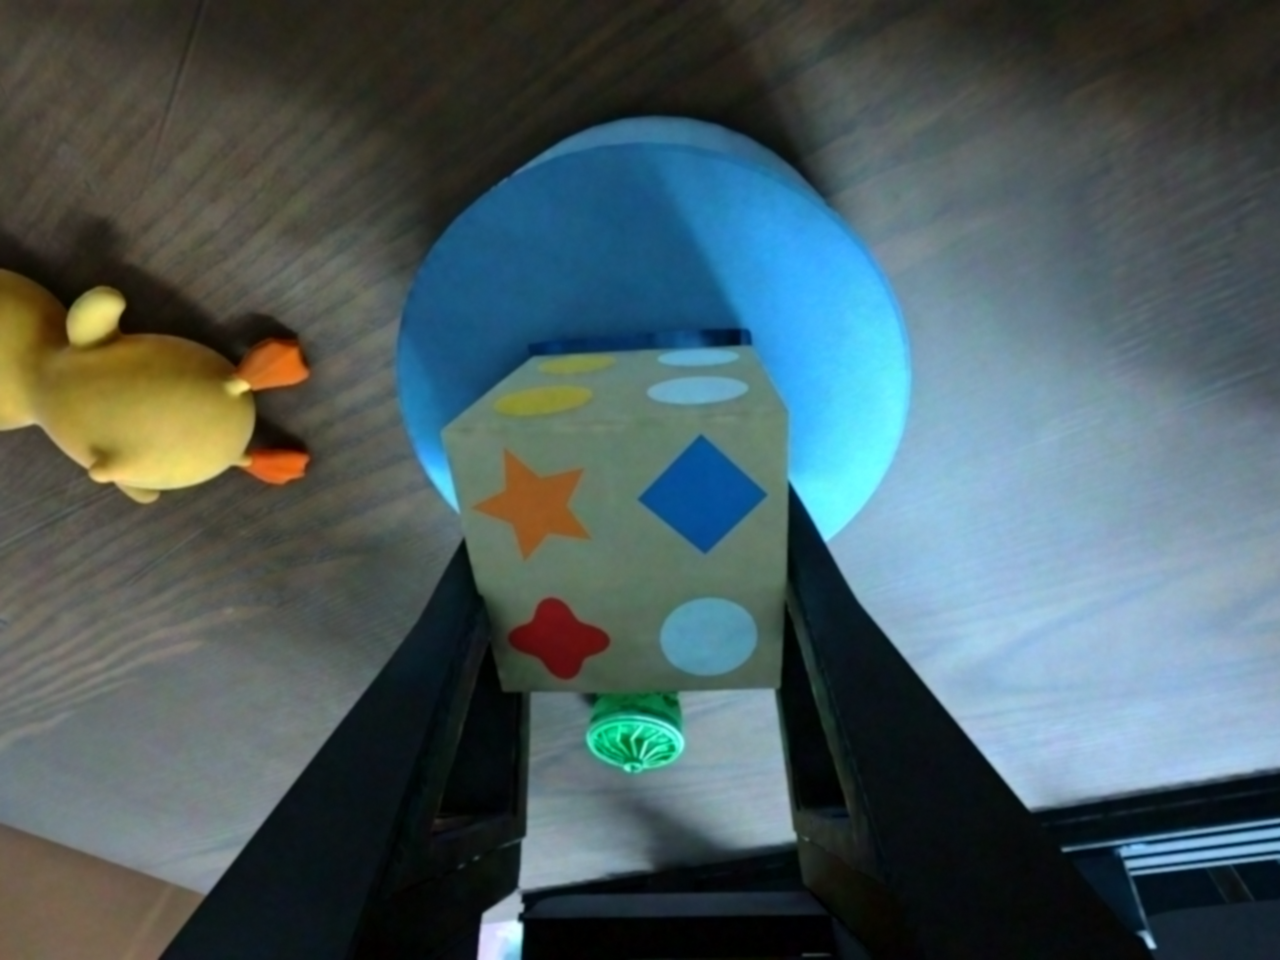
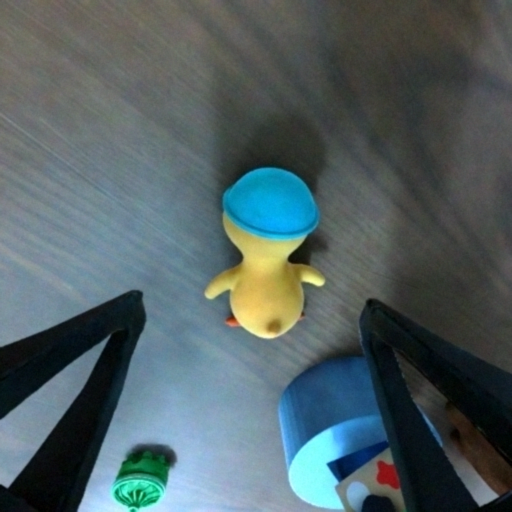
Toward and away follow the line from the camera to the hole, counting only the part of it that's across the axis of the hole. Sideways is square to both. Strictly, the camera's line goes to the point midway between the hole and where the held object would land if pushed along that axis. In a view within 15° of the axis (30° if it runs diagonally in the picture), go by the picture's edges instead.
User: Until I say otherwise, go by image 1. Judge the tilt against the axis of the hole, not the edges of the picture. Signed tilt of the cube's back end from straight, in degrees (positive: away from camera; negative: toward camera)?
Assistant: -13°

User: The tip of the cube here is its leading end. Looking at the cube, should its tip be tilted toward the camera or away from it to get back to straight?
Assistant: toward

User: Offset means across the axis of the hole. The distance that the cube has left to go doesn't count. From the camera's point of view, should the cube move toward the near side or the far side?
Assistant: Toward the near side.

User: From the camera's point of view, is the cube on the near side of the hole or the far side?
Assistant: The far side.
